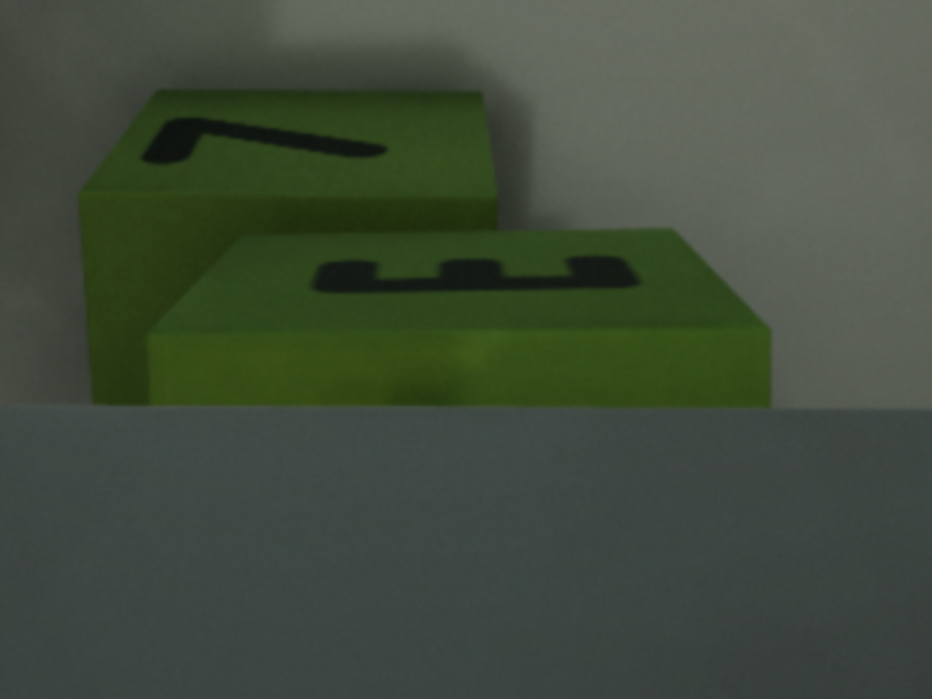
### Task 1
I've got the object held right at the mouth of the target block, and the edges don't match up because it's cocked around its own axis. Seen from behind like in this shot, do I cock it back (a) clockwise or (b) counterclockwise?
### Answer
a

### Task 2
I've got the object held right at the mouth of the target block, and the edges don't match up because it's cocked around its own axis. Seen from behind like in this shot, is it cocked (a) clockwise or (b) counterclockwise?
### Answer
b

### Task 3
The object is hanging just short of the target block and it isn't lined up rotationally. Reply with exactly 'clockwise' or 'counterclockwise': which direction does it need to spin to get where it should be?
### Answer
clockwise

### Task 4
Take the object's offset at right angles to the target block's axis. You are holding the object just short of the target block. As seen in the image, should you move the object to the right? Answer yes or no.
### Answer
No

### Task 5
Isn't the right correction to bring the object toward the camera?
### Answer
Yes

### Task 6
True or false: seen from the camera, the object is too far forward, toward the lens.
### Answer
False

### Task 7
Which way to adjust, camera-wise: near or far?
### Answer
Near.

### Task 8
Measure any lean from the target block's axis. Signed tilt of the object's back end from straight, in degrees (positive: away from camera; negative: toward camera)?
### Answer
-11°

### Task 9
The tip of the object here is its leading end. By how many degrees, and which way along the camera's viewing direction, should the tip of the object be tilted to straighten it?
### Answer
11° toward the camera

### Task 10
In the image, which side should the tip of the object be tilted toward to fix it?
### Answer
Left
